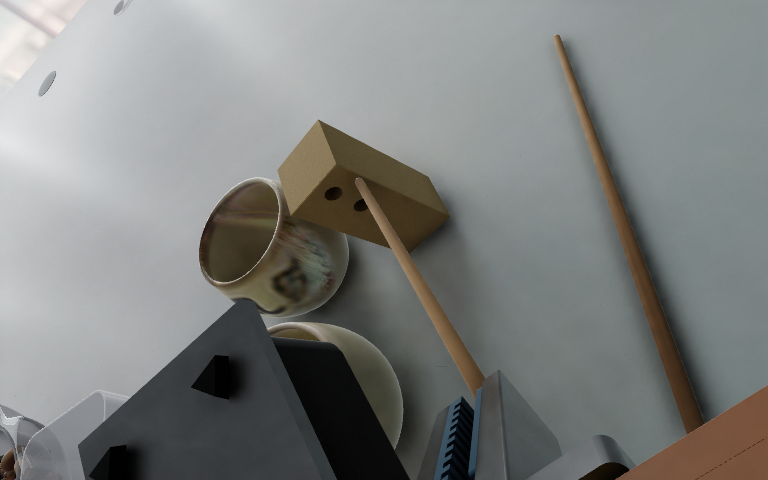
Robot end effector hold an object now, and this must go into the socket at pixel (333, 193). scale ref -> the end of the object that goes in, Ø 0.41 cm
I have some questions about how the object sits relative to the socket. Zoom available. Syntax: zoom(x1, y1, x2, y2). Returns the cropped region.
zoom(320, 130, 430, 240)
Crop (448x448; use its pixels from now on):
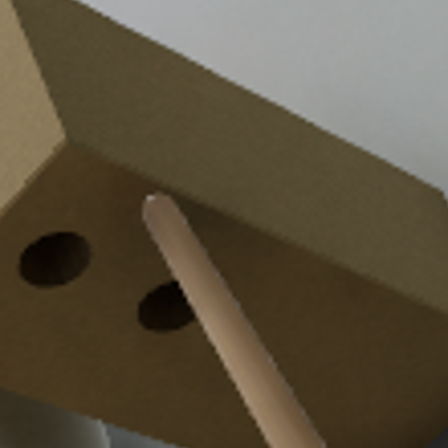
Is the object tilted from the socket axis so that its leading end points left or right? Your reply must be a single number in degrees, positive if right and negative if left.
-4
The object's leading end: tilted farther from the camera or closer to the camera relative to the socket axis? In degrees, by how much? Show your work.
If it were straight, the object would be seen about 47° from end-on
It's seen about 41° from end-on
Its rear end leans 47 - 41 = 6° closer to the camera, so its leading end points farther from the camera
=> Farther, 6 degrees
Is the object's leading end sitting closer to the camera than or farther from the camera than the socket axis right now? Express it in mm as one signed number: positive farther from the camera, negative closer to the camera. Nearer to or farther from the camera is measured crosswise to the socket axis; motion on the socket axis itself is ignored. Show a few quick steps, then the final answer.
Leading end at (154, 202), socket at (55, 260)
Gap along the axis ≈ 2.1 mm
Pushed straight in, it lands at (148, 189)
Its miss has a component of 31.2 px closer to the camera
Scale that way ≈ 6.39 px/mm
Offset = 31.2 / 6.39 = 4.9 mm
=> -4.9
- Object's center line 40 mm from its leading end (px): (295, 443)
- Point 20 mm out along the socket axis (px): (105, 393)
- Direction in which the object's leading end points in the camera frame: [-0.37, -0.65, 0.67]
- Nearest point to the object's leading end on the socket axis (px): (60, 273)
